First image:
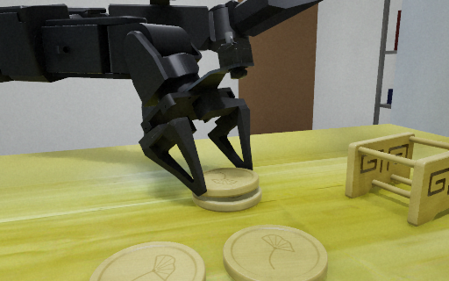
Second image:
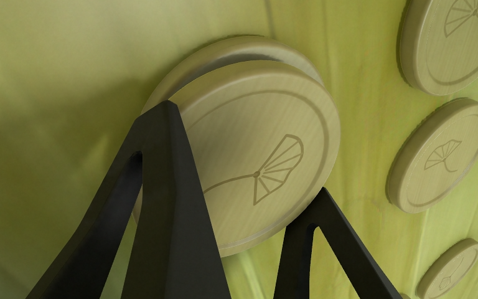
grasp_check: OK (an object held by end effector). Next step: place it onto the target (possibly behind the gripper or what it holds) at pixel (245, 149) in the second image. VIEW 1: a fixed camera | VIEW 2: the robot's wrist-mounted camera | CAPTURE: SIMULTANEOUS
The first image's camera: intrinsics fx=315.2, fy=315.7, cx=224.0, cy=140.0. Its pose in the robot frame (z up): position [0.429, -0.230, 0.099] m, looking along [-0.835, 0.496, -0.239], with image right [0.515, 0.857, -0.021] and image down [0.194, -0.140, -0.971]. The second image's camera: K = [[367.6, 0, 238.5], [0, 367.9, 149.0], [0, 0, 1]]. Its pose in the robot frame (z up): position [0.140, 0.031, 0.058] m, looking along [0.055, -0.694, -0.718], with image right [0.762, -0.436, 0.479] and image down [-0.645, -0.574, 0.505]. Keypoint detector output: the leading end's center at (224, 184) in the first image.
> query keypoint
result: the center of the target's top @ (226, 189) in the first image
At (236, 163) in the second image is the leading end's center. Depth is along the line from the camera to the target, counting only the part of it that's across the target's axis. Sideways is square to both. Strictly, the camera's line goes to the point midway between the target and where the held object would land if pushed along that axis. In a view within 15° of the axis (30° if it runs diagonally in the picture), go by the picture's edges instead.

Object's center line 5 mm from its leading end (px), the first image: (224, 180)
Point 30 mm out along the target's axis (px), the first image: (226, 163)
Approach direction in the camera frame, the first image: [0.02, 0.97, 0.24]
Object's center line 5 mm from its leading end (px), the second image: (242, 171)
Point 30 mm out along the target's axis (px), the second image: (293, 199)
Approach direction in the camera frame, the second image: [-0.48, -0.50, 0.72]
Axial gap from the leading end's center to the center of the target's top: 3.1 mm
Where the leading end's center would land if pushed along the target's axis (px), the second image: (232, 158)
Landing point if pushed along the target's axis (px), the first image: (224, 187)

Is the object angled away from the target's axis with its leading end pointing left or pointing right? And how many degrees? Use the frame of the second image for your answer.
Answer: Right, 3°
